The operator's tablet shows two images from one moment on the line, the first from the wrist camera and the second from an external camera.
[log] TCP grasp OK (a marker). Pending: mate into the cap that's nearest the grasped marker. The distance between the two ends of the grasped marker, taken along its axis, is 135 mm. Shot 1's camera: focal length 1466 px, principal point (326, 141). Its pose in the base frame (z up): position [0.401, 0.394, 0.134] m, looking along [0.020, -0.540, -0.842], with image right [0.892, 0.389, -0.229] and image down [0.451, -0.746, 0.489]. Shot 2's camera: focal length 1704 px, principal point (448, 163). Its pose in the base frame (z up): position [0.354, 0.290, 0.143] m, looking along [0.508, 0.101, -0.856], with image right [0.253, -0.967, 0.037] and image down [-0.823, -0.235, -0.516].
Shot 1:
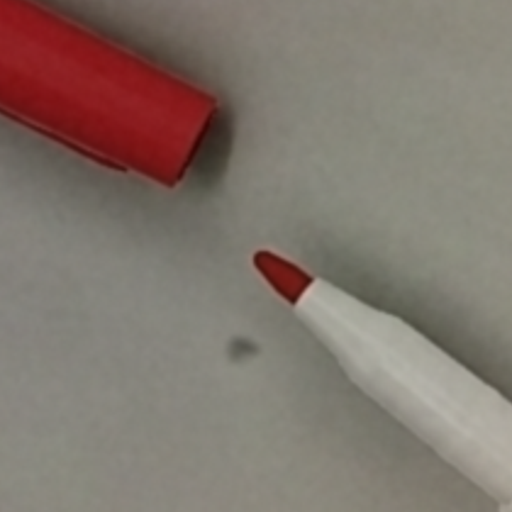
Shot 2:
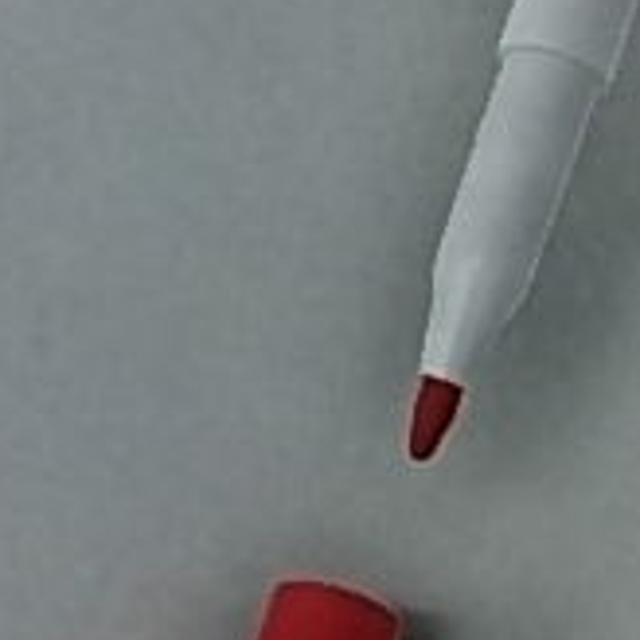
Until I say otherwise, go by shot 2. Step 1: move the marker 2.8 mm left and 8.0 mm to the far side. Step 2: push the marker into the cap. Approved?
Not yet. Tilt the marker's rear end 3° left and 14° to the far side, pivoting on its leading end. Then make that move, and guide it straight in.
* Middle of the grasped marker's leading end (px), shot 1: (255, 253)
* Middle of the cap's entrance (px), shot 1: (196, 144)
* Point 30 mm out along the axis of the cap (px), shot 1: (448, 270)
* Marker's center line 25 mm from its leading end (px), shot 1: (447, 406)
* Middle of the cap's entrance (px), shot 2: (337, 605)
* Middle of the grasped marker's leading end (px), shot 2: (416, 461)
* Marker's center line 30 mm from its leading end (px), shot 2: (533, 125)
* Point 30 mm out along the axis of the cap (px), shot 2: (433, 287)
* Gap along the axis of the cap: 10.7 mm
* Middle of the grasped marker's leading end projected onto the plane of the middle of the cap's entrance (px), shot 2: (380, 587)
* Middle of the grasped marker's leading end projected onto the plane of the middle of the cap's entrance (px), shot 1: (162, 207)

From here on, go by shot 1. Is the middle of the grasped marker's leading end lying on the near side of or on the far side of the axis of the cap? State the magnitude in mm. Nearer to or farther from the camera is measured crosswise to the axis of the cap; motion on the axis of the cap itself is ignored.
Near side, 4.1 mm

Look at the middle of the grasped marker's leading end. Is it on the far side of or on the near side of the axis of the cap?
Near side

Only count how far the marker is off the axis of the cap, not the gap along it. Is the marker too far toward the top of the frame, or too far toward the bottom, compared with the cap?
Too far toward the bottom
